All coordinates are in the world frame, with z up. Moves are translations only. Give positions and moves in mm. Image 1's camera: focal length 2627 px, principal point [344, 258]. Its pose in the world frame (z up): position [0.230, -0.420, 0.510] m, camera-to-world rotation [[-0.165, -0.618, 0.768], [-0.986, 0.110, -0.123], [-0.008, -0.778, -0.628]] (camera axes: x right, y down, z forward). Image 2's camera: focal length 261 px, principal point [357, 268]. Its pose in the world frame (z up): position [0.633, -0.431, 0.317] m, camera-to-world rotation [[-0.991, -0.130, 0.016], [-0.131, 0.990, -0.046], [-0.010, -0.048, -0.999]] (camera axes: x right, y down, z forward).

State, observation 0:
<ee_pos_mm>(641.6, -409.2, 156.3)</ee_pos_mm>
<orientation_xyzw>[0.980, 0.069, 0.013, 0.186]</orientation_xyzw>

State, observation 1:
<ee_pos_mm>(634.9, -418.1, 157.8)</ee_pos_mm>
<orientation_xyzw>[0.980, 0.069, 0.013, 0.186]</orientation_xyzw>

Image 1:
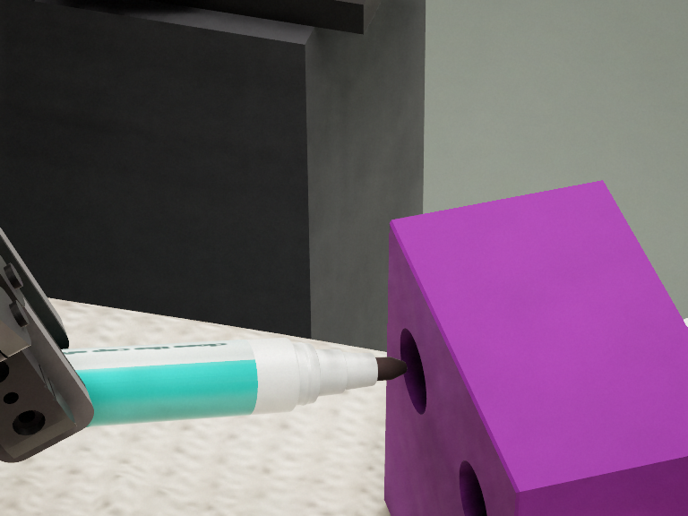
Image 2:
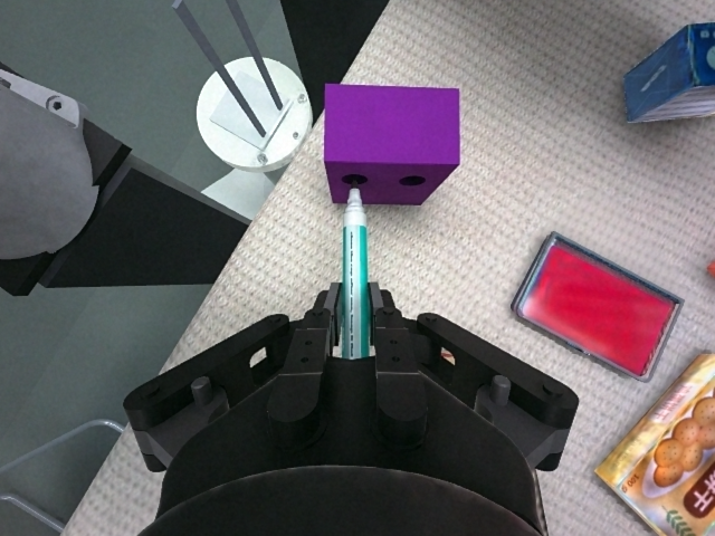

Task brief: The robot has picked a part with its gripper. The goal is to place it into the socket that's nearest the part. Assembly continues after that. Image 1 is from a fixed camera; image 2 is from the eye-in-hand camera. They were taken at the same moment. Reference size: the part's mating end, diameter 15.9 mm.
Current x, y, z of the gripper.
(634.9, -418.1, 157.8)
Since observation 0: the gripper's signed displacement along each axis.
(-6.7, -8.9, 1.5)
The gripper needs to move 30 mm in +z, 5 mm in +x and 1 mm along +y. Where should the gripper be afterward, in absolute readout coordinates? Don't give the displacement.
(639.9, -417.1, 187.8)
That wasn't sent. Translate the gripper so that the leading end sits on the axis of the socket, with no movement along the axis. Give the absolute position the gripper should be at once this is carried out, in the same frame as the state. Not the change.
(635.1, -418.1, 156.1)
